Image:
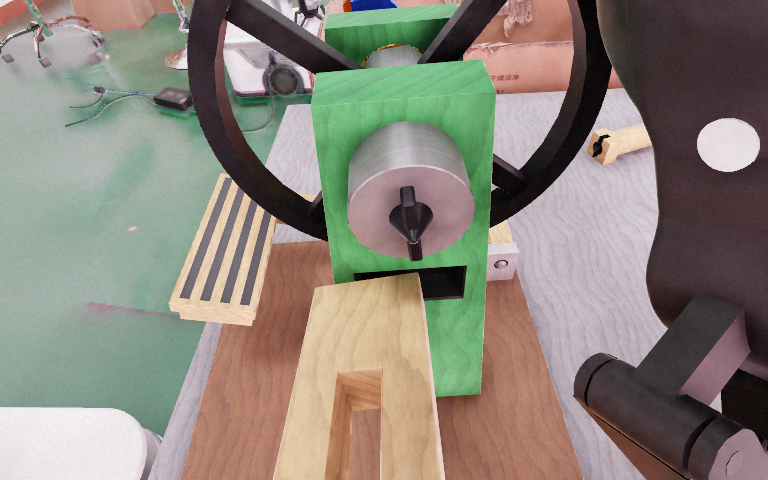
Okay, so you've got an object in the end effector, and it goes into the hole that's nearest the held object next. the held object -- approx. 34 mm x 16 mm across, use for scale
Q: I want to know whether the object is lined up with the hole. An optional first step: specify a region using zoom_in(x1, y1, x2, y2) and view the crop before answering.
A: zoom_in(200, 170, 510, 480)
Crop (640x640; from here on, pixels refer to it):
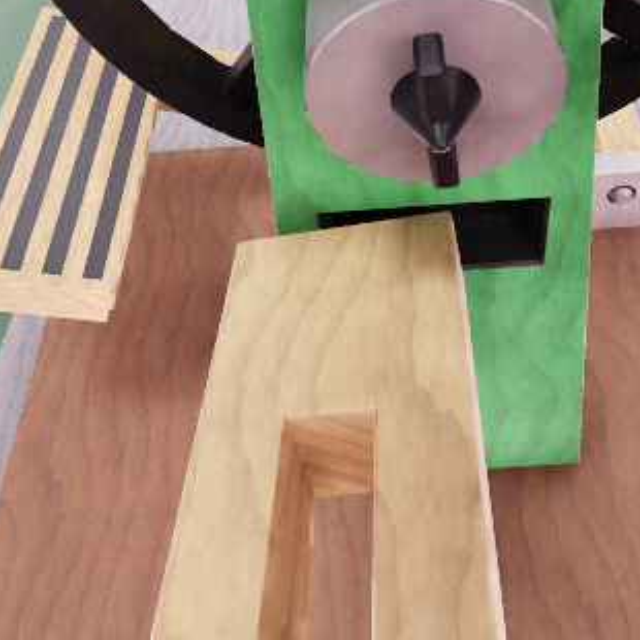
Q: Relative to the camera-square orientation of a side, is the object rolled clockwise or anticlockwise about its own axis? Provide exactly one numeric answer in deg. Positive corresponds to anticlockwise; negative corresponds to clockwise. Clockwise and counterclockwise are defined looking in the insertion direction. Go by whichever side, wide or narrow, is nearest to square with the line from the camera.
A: +14
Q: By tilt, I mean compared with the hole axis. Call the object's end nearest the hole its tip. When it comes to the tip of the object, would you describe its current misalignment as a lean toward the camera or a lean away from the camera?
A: Away
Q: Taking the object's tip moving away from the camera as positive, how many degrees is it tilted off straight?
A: 14°
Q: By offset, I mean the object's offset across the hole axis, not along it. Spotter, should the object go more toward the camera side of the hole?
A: Yes
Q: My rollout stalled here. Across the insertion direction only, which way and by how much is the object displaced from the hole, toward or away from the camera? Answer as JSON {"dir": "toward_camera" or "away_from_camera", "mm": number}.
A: {"dir": "away_from_camera", "mm": 1.8}
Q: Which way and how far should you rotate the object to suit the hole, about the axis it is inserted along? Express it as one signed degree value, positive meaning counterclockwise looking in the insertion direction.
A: -7°
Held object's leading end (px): (352,262)
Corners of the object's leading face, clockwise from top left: (236,239), (450,207), (464,284), (262,312)
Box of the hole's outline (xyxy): [321, 199, 548, 277]
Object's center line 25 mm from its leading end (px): (347,383)
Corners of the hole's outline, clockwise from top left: (321,215), (548,199), (541,263), (334,277)
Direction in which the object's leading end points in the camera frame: [0.00, -0.54, 0.84]
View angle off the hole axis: 53°
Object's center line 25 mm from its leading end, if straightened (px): (354,408)
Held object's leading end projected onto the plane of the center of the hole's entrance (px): (352,251)
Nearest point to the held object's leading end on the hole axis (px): (437,251)
